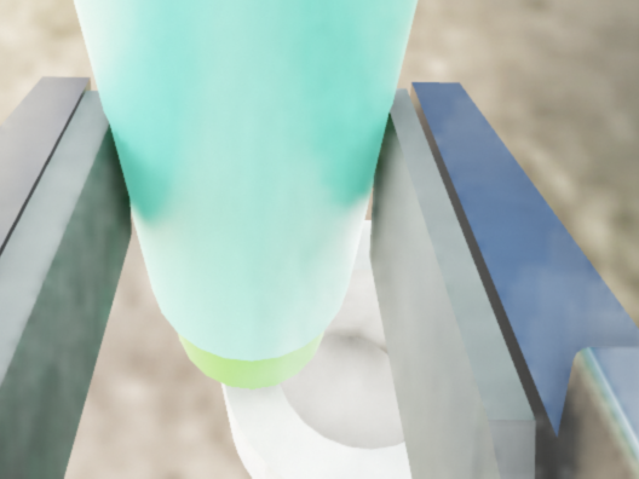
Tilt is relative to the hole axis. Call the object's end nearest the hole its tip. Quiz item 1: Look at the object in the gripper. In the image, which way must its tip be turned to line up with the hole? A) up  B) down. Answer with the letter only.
A

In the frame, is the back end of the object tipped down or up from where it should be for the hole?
up

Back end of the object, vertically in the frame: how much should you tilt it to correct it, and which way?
6°, down

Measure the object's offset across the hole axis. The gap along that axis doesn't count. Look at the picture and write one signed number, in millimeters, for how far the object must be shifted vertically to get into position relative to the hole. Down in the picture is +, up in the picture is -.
+4.9 mm

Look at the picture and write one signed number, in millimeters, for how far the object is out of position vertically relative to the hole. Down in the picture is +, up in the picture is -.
-4.9 mm

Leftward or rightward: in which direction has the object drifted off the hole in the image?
Leftward

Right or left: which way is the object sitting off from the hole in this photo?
left
